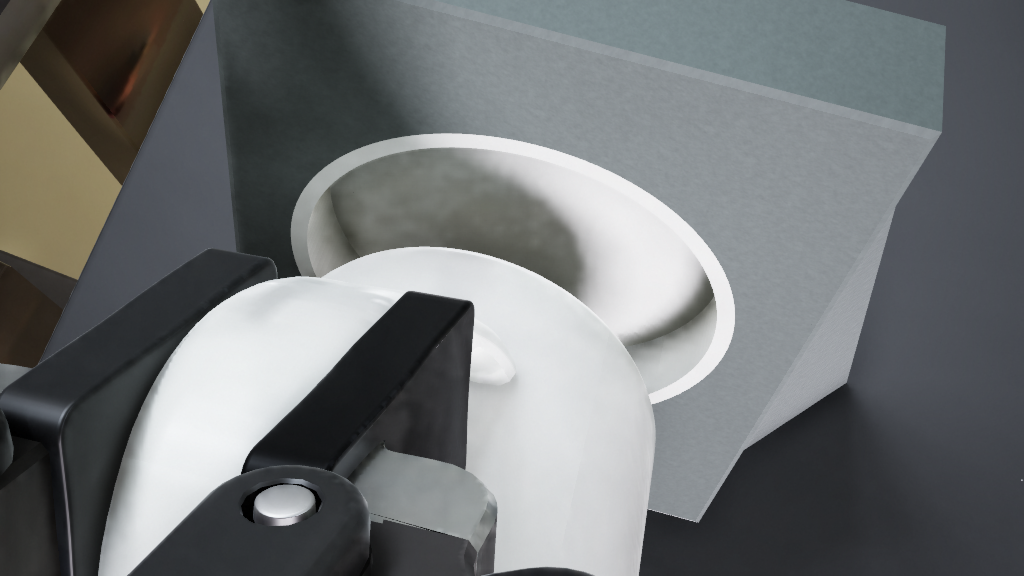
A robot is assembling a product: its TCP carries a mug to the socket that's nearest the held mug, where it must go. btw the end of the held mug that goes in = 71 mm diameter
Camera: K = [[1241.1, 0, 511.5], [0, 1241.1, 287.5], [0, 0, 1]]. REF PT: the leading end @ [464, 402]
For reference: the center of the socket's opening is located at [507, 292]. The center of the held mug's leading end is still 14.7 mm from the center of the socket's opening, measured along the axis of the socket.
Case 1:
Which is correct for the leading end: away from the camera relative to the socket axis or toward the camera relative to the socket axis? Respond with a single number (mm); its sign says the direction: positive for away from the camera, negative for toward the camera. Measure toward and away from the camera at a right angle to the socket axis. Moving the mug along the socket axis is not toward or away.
15.9
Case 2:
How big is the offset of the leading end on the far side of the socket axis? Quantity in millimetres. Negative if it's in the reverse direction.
15.9
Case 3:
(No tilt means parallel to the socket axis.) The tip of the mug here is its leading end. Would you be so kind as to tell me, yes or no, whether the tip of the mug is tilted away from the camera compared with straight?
Yes
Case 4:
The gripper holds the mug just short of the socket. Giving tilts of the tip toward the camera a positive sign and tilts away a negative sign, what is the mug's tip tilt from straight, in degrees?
-17°
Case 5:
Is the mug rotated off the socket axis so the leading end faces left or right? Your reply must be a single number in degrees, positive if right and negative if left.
4
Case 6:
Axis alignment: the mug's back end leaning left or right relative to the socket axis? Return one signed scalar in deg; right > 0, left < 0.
-4
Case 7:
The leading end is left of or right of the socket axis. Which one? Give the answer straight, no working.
Left
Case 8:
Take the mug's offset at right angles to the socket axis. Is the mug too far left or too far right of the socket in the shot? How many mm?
Left, 1.9 mm
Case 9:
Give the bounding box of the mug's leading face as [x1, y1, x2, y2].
[285, 243, 654, 537]
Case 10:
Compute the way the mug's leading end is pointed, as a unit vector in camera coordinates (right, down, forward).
[0.24, -0.58, 0.78]
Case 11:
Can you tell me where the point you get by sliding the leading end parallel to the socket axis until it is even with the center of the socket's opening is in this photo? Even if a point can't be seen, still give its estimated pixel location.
[484, 336]
